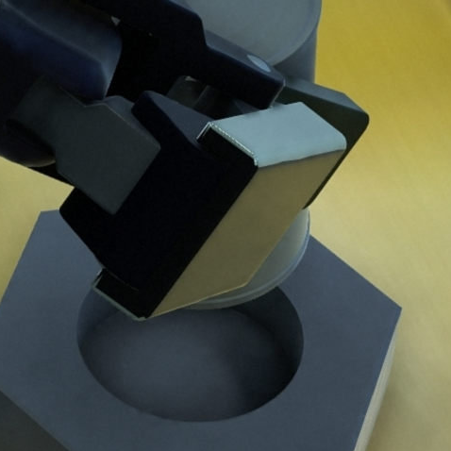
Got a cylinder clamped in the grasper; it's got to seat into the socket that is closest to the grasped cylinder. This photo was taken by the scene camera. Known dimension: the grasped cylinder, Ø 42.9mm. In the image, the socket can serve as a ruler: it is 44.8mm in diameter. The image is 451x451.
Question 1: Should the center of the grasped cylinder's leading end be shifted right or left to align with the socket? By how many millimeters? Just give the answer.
right, 1.0 mm
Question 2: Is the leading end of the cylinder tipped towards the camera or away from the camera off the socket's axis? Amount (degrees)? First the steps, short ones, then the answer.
Leading end at [197, 225]
50 mm back along its center line: [201, 41]
If it were straight, that would be at [220, 37]
The difference has a component of 5.5 px towards the camera
At about 3.82 px/mm, that's 5.5 / 3.82 = 1.4 mm
Its upper end leans asin(1.4 / 50) = 2° that way, so its leading end points away from the camera
So: away, 2°
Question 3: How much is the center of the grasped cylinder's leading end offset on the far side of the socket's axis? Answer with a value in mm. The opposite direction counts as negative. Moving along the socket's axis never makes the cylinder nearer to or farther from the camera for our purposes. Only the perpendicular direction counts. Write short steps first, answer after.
Leading end at [197, 225], socket at [190, 334]
Gap along the axis ≈ 26.4 mm
Pushed straight in, it lands at [187, 316]
Its miss has a component of 17.6 px away from the camera
Scale that way ≈ 3.79 px/mm
Offset = 17.6 / 3.79 = 4.6 mm
So: 4.6
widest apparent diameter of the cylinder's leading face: 223 px
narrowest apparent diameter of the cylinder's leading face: 166 px
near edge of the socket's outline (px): [180, 421]
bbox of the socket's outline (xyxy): [76, 250, 303, 422]
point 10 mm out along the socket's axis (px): [194, 300]
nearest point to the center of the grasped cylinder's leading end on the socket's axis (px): [201, 243]
